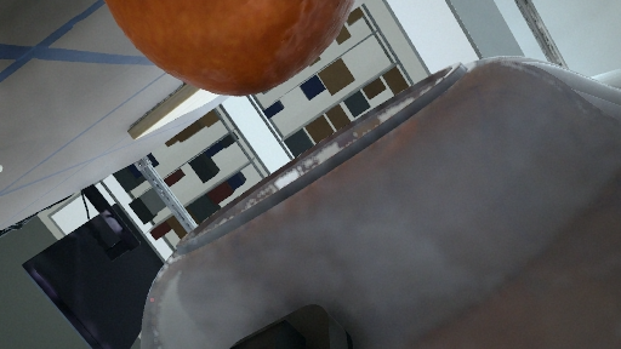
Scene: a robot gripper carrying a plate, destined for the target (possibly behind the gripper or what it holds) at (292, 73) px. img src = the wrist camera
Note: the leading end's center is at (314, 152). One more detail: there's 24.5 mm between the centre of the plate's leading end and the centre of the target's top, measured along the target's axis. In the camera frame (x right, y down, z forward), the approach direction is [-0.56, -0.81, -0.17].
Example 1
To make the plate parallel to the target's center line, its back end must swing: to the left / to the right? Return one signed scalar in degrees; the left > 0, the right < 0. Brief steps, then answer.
Leading end at (314, 152)
30 mm back along its center line: (364, 229)
If it were straight, that would be at (365, 226)
The difference has a component of 2.3 px to the left
At about 3.03 px/mm, that's 2.3 / 3.03 = 0.8 mm
Its back end leans asin(0.8 / 30) = 2° that way, so its leading end points to the right
=> -2
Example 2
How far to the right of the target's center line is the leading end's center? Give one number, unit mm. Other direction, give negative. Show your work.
Leading end at (314, 152), target at (292, 73)
Gap along the axis ≈ 24.5 mm
Pushed straight on, it lands at (270, 88)
Its miss has a component of 26.1 px to the left
Scale that way ≈ 3.2 px/mm
Offset = 26.1 / 3.2 = 8.2 mm
=> -8.2
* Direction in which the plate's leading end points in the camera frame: [-0.54, -0.84, -0.09]
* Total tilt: 5°
